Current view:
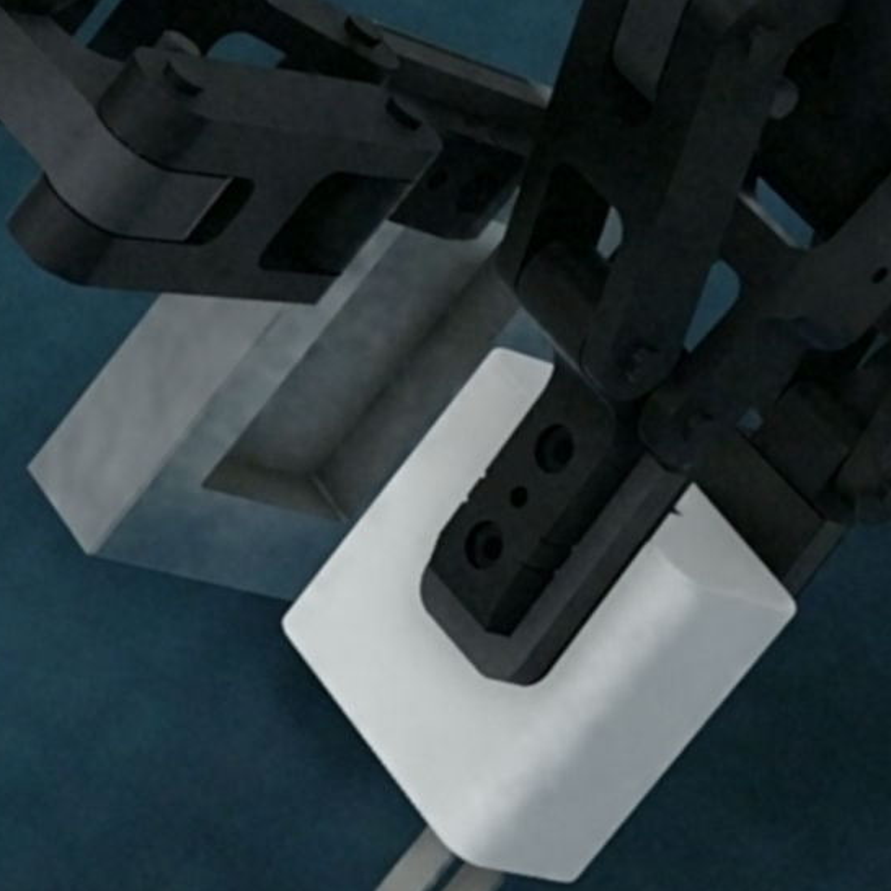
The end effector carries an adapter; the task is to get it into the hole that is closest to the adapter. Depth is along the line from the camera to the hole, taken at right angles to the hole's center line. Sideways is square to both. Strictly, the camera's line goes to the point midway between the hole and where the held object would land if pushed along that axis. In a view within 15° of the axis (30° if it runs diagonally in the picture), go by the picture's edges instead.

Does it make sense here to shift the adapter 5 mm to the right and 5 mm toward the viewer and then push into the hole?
Yes. It's already straight, so go ahead.
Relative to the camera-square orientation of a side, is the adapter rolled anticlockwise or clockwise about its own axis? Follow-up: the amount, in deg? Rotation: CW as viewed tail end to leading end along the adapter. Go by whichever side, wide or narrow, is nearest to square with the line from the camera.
22.1 degrees anticlockwise
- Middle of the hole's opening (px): (385, 366)
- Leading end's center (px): (438, 495)
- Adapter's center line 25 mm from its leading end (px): (533, 614)
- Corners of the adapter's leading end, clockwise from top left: (488, 341), (600, 377), (391, 642), (275, 614)
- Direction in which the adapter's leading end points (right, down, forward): [-0.51, -0.62, 0.60]
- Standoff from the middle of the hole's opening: 19 mm
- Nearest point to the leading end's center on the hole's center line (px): (454, 456)
